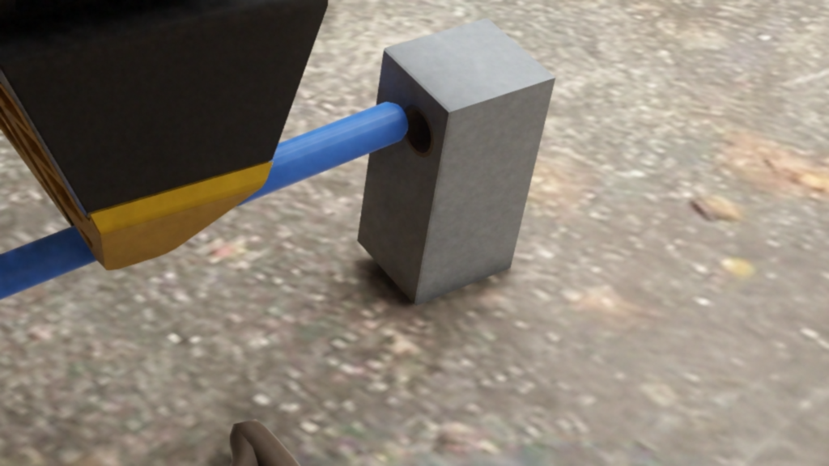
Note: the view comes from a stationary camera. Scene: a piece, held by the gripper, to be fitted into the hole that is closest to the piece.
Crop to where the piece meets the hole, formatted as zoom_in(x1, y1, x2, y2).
zoom_in(290, 10, 480, 200)
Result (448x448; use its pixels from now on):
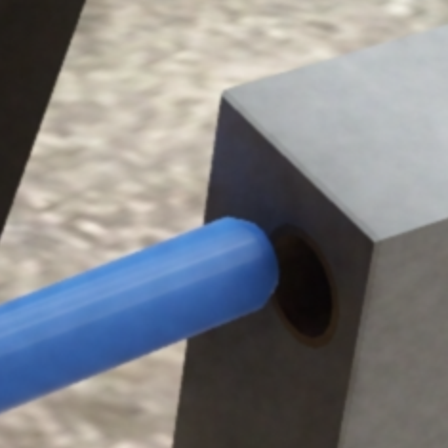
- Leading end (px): [257, 257]
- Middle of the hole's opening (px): [301, 286]
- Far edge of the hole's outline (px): [274, 294]
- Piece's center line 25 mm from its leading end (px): [27, 348]
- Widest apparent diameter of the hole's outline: 107 px
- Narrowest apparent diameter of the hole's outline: 55 px
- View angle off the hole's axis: 59 deg
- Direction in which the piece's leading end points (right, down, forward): [0.82, -0.36, 0.45]
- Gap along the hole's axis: 2 mm
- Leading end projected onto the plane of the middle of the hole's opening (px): [278, 250]
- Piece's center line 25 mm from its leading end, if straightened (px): [27, 330]

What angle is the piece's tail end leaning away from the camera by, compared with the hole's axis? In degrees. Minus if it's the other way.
+3

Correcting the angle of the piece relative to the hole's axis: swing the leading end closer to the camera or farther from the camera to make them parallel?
Farther

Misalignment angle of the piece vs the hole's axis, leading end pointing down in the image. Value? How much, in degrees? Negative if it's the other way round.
-3

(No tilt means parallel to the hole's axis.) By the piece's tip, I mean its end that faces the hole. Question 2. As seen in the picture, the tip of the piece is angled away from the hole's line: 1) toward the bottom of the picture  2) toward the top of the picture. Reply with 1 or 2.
2

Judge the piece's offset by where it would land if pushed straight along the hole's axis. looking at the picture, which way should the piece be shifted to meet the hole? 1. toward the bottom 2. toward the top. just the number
1

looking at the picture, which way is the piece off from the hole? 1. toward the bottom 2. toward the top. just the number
2

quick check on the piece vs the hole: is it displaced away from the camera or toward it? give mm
away from the camera, 2 mm

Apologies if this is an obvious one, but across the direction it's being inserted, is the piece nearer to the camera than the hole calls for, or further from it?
further
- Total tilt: 4 deg
